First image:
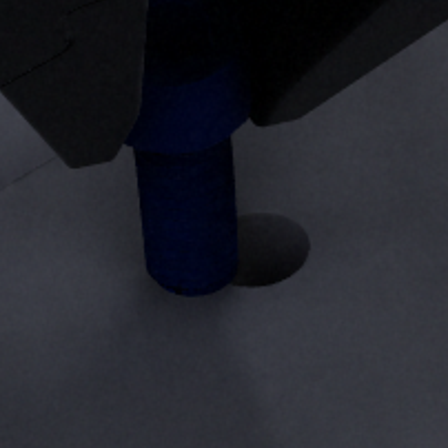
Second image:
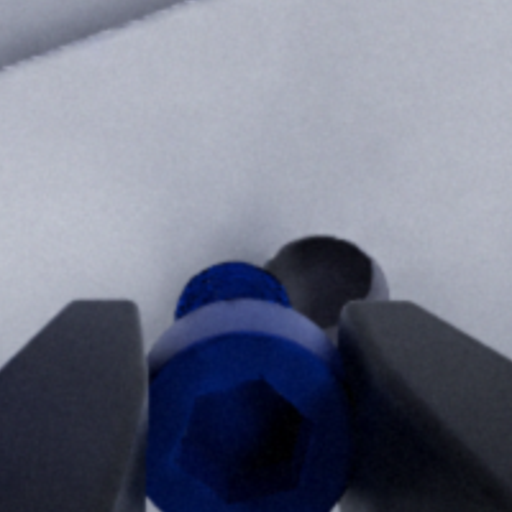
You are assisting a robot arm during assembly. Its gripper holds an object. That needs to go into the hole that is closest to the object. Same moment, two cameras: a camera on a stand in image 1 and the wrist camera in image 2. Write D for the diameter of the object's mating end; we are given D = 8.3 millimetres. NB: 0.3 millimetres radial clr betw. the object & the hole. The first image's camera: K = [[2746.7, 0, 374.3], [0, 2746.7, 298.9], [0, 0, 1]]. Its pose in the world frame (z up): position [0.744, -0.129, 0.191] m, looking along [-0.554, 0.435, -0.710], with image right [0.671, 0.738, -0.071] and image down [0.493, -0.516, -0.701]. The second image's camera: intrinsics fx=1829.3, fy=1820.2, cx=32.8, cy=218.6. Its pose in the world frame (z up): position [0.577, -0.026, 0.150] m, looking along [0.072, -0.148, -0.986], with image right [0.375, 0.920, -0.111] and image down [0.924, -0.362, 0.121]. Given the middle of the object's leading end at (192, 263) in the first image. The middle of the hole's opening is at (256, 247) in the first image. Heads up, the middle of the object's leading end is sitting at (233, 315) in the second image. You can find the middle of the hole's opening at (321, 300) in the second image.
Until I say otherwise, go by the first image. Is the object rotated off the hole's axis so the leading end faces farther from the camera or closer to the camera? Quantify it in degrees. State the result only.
4° farther
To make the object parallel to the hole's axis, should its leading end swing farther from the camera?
no
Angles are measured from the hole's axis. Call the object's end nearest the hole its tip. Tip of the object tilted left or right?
Left
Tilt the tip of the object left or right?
Right
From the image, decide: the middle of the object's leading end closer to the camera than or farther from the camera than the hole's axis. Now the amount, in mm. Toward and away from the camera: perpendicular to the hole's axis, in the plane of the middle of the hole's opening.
2 mm closer
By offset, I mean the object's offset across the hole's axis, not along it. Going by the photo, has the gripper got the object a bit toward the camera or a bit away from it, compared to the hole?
A bit toward the camera, 2 mm.
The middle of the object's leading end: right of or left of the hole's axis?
left
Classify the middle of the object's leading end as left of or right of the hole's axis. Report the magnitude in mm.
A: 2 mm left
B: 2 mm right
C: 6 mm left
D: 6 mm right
C
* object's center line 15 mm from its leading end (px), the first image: (181, 145)
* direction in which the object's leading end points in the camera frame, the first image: [0.01, 0.65, 0.76]
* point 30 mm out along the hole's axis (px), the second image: (346, 391)
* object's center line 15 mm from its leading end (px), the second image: (240, 376)
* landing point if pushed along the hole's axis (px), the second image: (233, 312)
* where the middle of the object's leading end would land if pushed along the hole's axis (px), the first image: (194, 274)
